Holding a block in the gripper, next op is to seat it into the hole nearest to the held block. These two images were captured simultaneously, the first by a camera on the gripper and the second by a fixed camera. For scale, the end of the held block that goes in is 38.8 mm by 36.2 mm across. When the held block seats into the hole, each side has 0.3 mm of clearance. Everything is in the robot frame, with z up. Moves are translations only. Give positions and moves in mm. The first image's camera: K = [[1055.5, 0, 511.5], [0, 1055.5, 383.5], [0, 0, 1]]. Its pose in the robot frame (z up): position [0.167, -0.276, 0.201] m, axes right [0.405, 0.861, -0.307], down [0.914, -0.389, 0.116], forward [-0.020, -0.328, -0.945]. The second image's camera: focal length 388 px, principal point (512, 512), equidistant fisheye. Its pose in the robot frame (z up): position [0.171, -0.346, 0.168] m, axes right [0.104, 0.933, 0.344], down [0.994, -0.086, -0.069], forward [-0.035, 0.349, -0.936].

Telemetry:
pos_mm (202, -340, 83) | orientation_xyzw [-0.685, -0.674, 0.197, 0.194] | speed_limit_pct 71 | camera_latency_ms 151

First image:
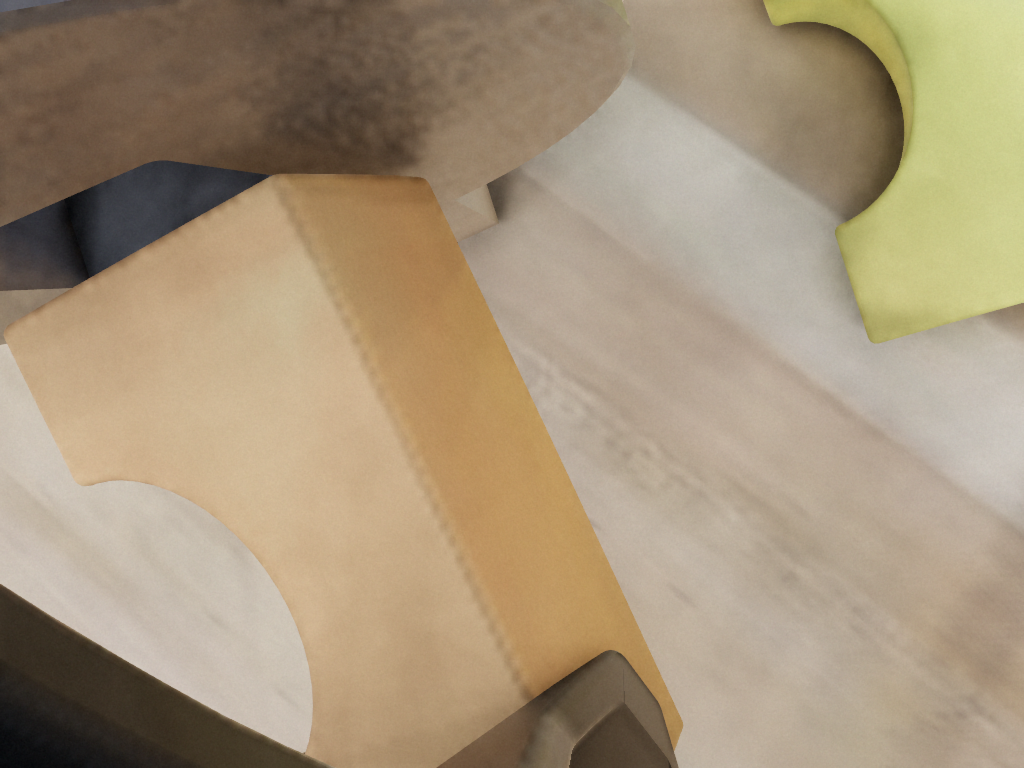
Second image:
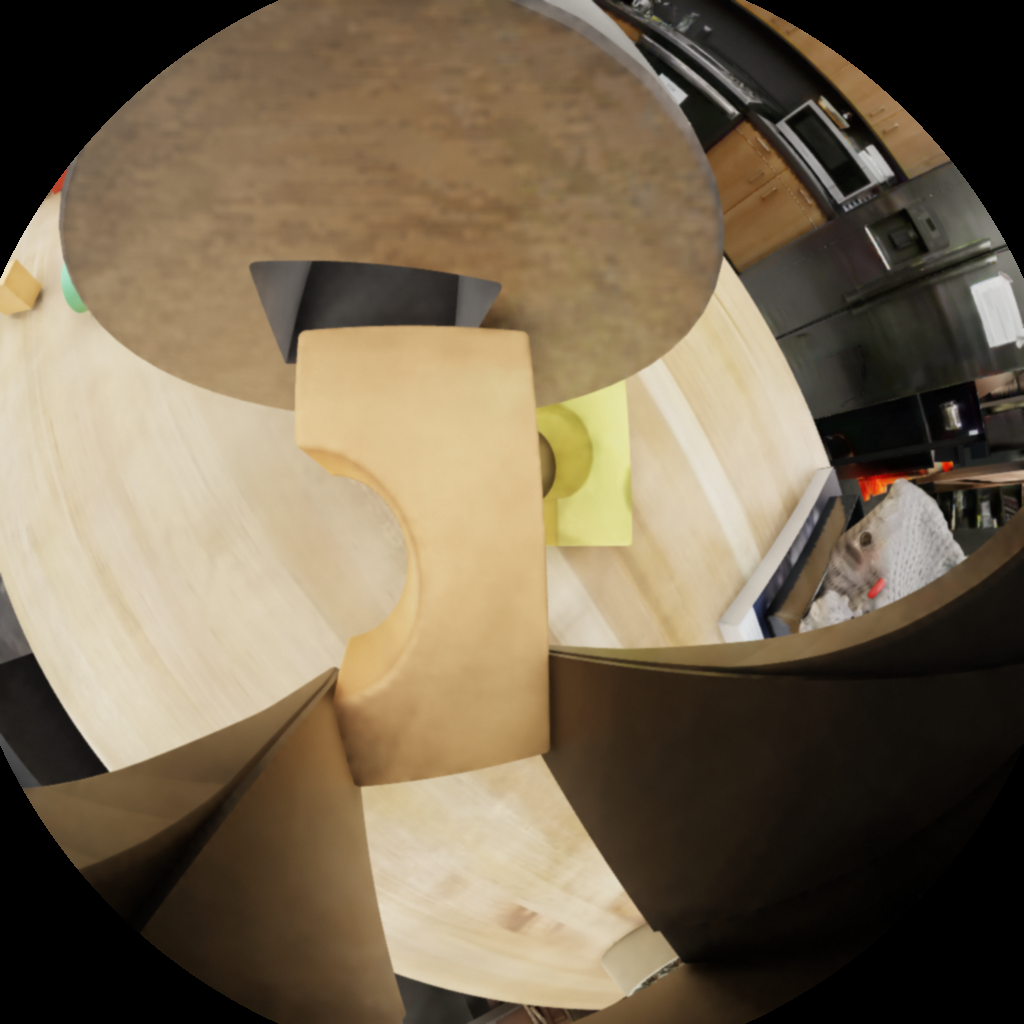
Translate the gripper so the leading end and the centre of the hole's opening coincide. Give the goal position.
(198, -348, 90)

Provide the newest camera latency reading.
151 ms

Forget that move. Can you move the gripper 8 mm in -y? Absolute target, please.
(202, -348, 83)
